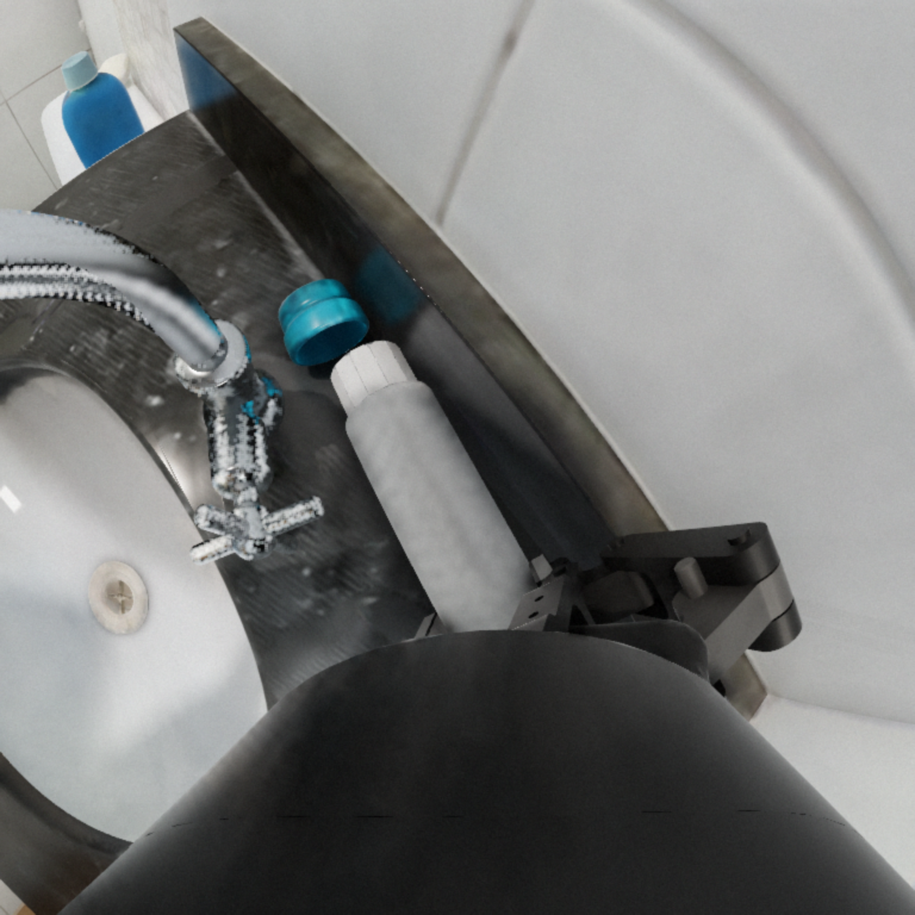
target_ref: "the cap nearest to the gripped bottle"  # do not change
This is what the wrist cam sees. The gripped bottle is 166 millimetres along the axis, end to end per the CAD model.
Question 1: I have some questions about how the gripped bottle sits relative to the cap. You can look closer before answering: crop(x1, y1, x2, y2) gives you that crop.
crop(170, 290, 540, 660)
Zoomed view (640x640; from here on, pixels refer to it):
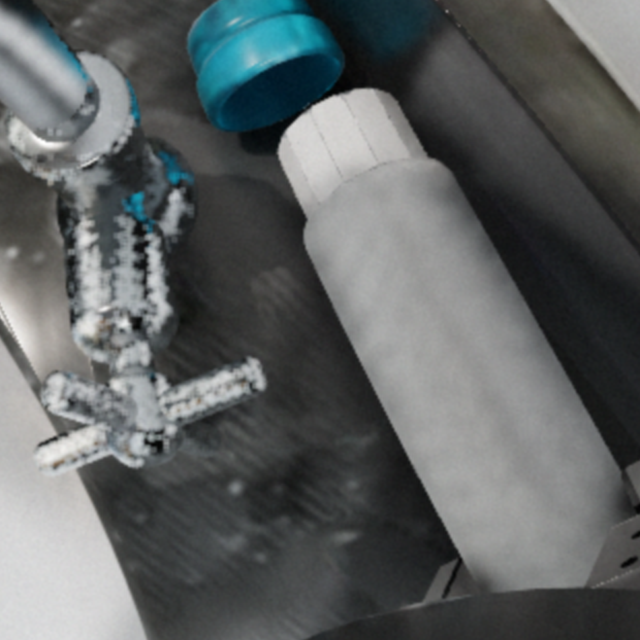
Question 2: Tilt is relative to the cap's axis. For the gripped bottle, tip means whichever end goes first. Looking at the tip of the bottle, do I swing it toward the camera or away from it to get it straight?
Toward
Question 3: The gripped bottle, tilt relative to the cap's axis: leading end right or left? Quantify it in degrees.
1° right
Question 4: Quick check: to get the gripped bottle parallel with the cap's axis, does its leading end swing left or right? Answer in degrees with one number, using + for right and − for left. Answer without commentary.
-1
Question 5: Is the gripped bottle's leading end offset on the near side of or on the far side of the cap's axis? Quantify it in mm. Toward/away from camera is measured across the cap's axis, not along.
0.1 mm to the far side
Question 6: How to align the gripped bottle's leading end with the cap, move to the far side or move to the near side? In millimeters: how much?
0.1 mm to the near side
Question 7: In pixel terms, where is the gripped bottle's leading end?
(338, 131)
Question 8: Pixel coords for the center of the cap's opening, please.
(279, 93)
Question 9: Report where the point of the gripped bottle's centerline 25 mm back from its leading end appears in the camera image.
(378, 209)
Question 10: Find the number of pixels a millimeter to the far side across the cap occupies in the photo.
1.5
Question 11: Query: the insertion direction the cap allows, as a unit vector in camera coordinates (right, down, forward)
[-0.48, -0.88, 0.05]
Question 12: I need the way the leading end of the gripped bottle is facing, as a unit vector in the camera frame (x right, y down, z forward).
[-0.47, -0.85, 0.25]
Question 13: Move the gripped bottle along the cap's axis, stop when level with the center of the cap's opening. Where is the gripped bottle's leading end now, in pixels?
(310, 77)
